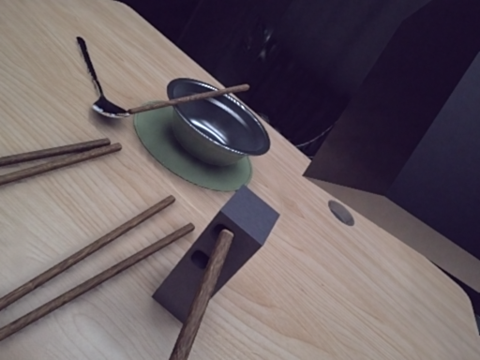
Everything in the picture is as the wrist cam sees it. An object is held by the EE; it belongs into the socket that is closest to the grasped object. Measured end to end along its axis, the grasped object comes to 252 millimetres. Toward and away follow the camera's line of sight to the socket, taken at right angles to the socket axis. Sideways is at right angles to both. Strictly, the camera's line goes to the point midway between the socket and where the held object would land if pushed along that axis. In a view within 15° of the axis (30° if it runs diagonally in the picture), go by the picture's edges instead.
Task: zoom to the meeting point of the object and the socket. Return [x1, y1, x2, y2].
[160, 180, 260, 280]
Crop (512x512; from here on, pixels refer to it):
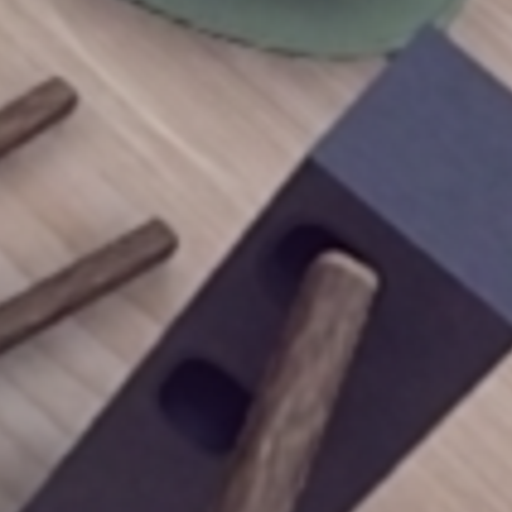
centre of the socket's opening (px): (318, 276)
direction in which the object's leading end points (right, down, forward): [0.24, -0.57, 0.79]
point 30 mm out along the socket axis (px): (198, 427)
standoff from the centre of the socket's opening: 6 mm
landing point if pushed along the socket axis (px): (362, 251)
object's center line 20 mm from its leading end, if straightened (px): (264, 377)
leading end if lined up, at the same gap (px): (297, 302)
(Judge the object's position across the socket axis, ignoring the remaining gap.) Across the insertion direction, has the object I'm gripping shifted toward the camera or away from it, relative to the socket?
It has shifted toward the camera.
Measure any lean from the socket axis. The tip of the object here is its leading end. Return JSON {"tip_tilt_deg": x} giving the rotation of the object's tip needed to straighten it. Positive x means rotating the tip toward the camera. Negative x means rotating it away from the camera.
{"tip_tilt_deg": -7}
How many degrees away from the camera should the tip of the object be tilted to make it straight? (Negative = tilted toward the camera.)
7°
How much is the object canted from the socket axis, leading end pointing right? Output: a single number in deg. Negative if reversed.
-12
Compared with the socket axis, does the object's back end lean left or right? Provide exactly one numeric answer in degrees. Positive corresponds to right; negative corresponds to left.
+12
